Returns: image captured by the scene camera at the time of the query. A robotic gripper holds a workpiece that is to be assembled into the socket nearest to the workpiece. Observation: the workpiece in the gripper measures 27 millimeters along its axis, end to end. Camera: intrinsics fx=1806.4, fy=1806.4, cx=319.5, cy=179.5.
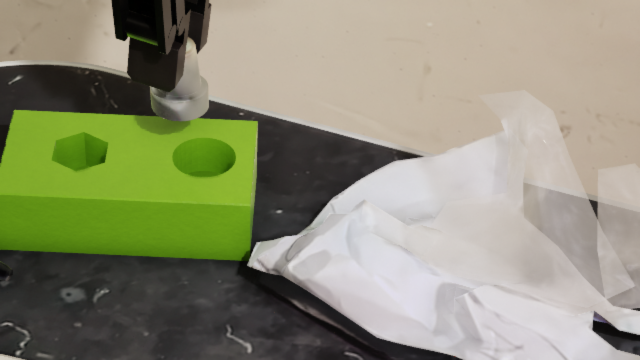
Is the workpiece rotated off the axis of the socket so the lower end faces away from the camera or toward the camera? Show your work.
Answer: If it were straight, the workpiece would be seen about 51° from end-on
It's seen about 56° from end-on
Its rear end leans 56 - 51 = 5° away from the camera, so its lower end points toward the camera
So: Toward
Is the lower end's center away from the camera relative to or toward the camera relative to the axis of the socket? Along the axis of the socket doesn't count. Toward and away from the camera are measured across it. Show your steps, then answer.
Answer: Lower end at x=180, y=105, socket at x=204, y=157
Gap along the axis ≈ 20.8 mm
Pushed straight in, it lands at x=180, y=150
Its miss has a component of 6.9 px away from the camera
Scale that way ≈ 1.77 px/mm
Offset = 6.9 / 1.77 = 3.9 mm
So: Away
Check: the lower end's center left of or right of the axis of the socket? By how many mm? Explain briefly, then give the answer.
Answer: Lower end at x=180, y=105, socket at x=204, y=157
Gap along the axis ≈ 20.8 mm
Pushed straight in, it lands at x=180, y=150
Its miss has a component of 23.3 px left
Scale that way ≈ 2.76 px/mm
Offset = 23.3 / 2.76 = 8.4 mm
So: Left, 8.4 mm
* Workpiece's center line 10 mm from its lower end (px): x=180, y=82
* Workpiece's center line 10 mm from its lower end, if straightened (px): x=179, y=83
